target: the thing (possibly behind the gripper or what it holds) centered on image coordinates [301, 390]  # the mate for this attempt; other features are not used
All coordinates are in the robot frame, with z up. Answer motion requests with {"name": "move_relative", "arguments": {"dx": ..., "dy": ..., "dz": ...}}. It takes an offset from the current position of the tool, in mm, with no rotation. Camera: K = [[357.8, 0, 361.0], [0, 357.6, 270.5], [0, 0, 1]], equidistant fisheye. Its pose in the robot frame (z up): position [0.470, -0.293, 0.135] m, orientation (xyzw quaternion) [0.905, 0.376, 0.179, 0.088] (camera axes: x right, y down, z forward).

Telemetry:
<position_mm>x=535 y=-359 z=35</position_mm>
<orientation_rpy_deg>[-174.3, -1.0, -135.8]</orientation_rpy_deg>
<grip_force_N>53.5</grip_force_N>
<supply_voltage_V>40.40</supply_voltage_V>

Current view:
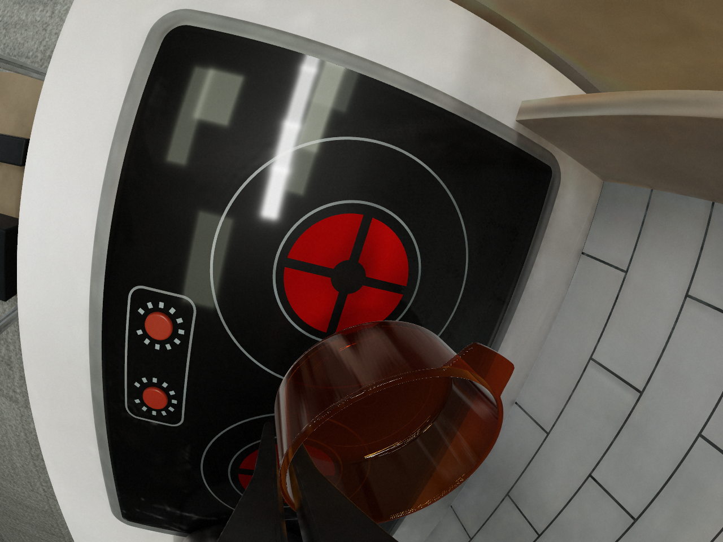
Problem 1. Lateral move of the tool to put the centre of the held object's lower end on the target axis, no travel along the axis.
{"name": "move_relative", "arguments": {"dx": -18, "dy": -20, "dz": 0}}

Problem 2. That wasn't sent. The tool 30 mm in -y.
{"name": "move_relative", "arguments": {"dx": 0, "dy": -30, "dz": 0}}
